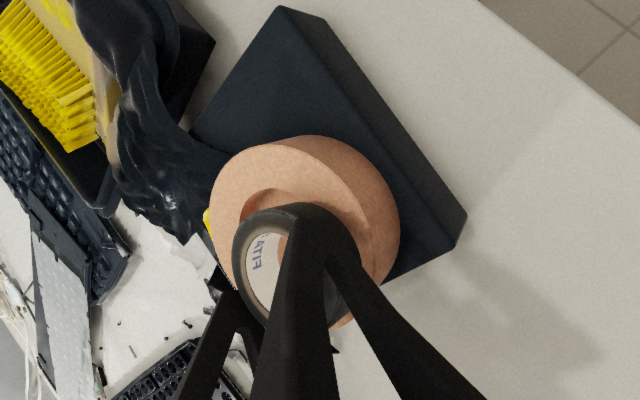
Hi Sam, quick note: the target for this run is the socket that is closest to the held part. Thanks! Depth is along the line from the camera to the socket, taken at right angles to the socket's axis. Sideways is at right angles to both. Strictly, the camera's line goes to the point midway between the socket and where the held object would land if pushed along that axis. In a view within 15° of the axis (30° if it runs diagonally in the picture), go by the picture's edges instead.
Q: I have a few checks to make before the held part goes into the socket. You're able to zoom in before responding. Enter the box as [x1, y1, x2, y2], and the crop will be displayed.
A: [160, 70, 460, 370]
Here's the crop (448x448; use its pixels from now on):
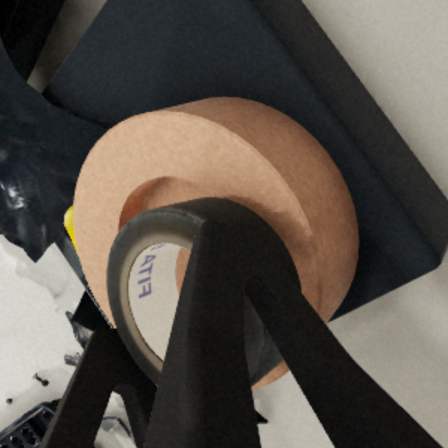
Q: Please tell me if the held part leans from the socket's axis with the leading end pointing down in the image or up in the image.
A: down
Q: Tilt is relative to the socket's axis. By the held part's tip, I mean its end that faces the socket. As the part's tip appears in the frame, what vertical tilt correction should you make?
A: Tip tilted up
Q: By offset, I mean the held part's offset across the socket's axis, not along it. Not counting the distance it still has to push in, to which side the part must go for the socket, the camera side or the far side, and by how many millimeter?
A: To the far side, 14.9 mm.
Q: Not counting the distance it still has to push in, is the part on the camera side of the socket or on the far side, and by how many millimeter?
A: On the camera side, 14.9 mm.
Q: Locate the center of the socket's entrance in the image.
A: [180, 260]
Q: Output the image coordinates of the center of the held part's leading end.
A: [218, 292]
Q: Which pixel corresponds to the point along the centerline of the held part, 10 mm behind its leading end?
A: [195, 304]
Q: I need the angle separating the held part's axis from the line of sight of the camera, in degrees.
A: 42
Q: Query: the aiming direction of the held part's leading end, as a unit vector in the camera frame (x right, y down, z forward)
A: [0.57, -0.17, 0.81]
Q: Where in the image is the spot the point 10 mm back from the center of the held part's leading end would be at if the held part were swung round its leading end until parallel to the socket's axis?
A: [198, 309]
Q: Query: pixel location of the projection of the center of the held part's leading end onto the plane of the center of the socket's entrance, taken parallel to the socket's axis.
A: [238, 275]
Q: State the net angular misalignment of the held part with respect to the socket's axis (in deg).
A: 8
